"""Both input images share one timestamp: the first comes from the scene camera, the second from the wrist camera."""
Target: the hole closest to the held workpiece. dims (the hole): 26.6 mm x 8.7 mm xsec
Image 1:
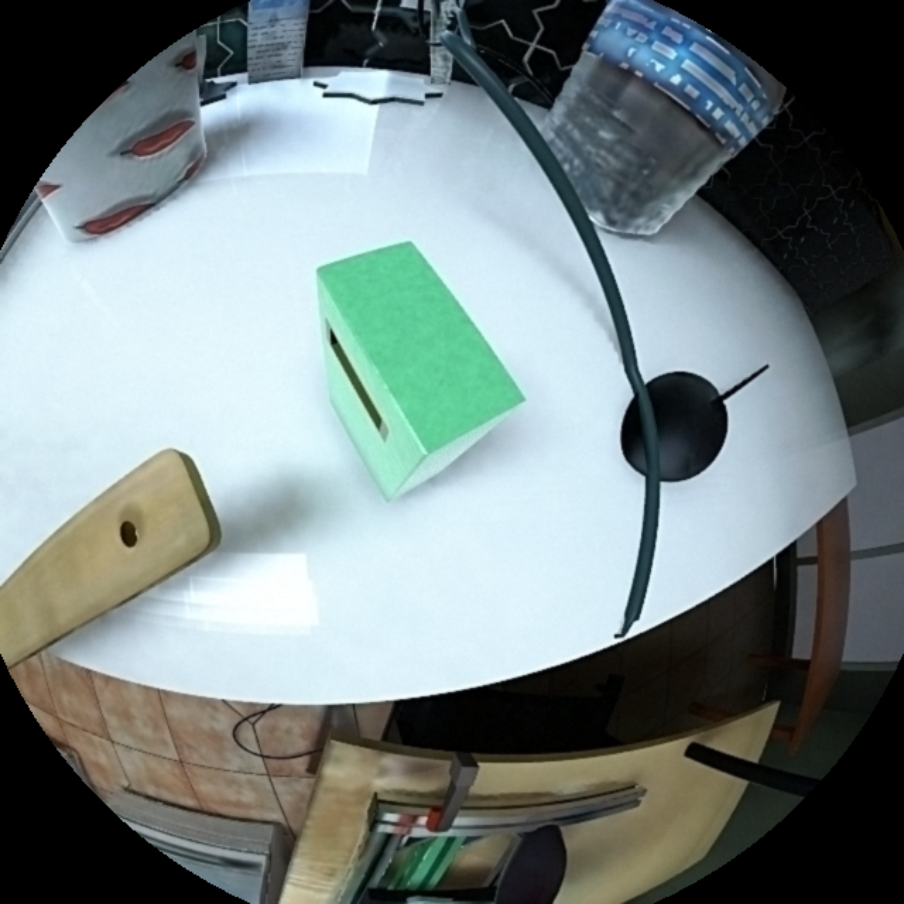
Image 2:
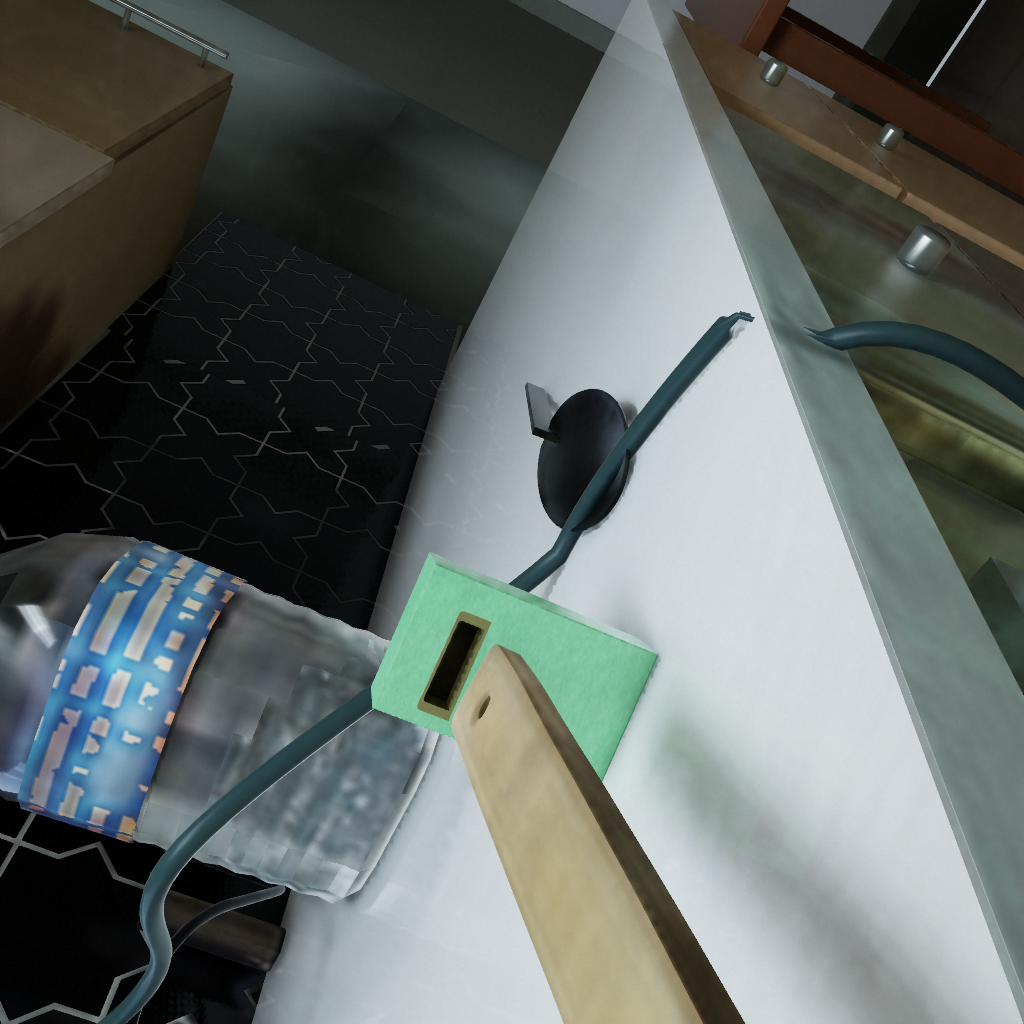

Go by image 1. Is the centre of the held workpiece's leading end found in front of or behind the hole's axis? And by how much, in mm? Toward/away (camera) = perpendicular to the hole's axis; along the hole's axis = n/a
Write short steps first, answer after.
Image 1: leading end at (201, 491), hole at (353, 378)
Image 2: leading end at (481, 685), hole at (453, 665)
Let g be the gap along the axis, d the offset away from image 1's camera, and s the offset downward in image 1
s ≈ 6.0 mm
In image 1 it looks 41.9 mm out along the axis: 0.98 g + 0.21 d - 0.01 s = 41.9
In image 2 it looks 7.5 mm out along the axis: 0.26 g + 0.88 d - 0.39 s = 7.5
Solving: g = 43.2 mm, d = -1.6 mm
Answer: 1.6 mm in front
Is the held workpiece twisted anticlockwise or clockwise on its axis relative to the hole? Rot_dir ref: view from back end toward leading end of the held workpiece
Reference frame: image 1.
Clockwise
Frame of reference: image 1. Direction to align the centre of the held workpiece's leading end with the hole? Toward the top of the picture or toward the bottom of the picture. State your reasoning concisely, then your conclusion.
Leading end at (201, 491), hole at (353, 378)
Gap along the axis ≈ 43.3 mm
Pushed straight in, it lands at (365, 401)
Its miss has a component of 25.9 px toward the bottom of the picture
Scale that way ≈ 4.28 px/mm
Offset = 25.9 / 4.28 = 6.1 mm
Answer: Up
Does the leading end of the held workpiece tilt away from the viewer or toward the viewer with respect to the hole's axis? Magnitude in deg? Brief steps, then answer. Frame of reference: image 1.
Leading end at (201, 491)
30 mm back along its center line: (115, 546)
If it were straight, that would be at (114, 548)
The difference has a component of 2.2 px away from the viewer
At about 2.13 px/mm, that's 2.2 / 2.13 = 1.0 mm
Its back end leans asin(1.0 / 30) = 2° that way, so its leading end points toward the viewer
Answer: 2° toward
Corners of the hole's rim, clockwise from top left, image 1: (329, 326), (382, 419), (379, 431), (331, 345)
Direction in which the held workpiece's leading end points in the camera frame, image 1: [0.82, -0.46, 0.33]
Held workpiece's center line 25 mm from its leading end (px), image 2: (497, 717)
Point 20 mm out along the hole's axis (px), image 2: (460, 683)
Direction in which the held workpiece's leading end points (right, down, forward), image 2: [-0.17, -0.13, 0.98]
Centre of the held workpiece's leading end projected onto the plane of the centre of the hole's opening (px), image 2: (464, 647)
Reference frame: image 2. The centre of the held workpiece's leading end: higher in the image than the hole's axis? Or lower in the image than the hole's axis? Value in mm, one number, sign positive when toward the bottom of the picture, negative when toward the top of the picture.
-5.4
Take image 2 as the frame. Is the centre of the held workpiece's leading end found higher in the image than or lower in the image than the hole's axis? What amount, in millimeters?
5.4 mm higher
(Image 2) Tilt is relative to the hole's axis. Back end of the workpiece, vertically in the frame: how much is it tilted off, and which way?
2°, down
